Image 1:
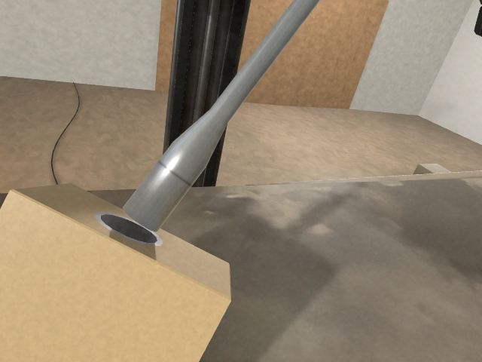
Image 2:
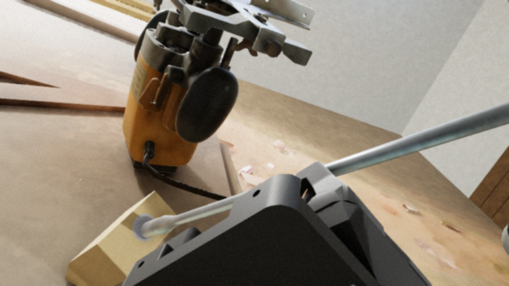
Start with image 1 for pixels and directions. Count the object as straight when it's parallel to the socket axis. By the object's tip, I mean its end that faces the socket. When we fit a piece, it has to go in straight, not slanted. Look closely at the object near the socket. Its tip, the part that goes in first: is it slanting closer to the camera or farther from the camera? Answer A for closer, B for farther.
A
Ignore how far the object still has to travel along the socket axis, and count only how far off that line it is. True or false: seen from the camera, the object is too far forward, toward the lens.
False
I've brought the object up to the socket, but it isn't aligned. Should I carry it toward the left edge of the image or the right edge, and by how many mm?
The left edge, 2 mm
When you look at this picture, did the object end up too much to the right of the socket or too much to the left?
right
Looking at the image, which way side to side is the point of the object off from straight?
Left
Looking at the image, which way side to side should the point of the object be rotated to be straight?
Right
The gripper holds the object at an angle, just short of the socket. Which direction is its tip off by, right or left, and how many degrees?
Left, 8 degrees
